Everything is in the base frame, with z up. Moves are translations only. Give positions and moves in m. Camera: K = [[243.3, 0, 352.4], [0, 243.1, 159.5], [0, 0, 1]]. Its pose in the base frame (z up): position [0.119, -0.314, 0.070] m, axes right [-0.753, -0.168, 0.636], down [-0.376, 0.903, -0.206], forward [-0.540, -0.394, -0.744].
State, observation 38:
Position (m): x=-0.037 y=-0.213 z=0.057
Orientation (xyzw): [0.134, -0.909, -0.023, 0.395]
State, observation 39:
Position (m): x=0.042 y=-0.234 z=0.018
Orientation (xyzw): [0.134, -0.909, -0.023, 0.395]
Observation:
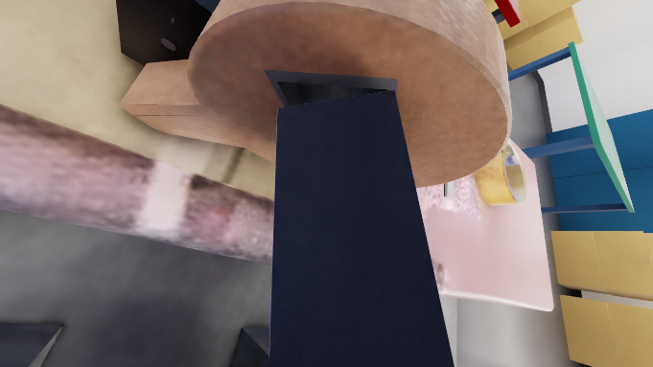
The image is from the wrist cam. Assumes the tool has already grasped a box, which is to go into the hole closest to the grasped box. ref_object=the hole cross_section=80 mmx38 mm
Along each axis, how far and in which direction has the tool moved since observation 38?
x=0.079 y=-0.021 z=-0.039
